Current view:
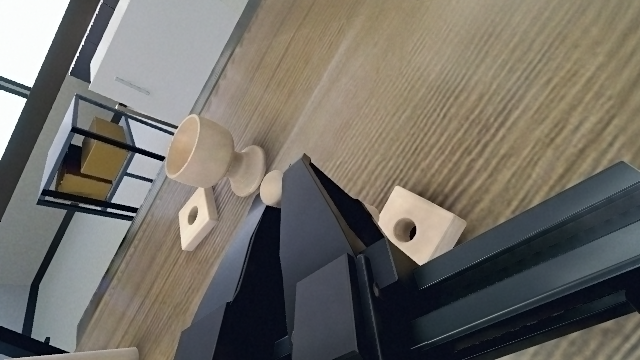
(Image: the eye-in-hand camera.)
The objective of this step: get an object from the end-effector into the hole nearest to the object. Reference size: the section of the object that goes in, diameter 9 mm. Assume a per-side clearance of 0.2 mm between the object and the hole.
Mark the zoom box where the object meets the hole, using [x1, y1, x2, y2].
[350, 170, 450, 270]
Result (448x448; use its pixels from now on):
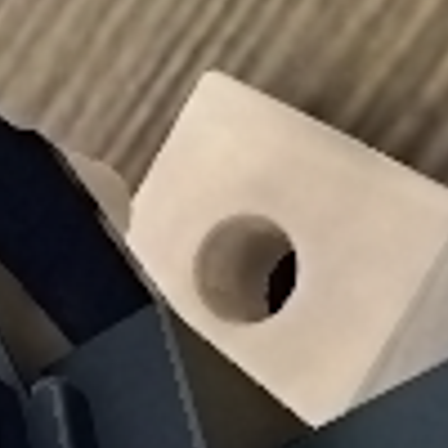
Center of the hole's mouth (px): [242, 268]
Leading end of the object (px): [84, 214]
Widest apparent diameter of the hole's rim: 110 px
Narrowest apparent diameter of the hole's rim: 101 px
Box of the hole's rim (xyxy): [193, 214, 294, 322]
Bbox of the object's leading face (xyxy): [37, 161, 133, 268]
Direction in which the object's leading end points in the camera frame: [0.61, 0.25, 0.75]
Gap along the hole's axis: 20 mm
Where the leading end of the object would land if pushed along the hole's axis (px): [203, 258]

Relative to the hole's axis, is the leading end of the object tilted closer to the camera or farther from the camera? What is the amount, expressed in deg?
4 degrees farther

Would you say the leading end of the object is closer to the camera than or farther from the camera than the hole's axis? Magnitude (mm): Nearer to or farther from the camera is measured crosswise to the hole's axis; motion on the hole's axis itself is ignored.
4 mm farther

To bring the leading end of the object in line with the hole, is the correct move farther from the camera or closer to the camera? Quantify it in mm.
4 mm closer
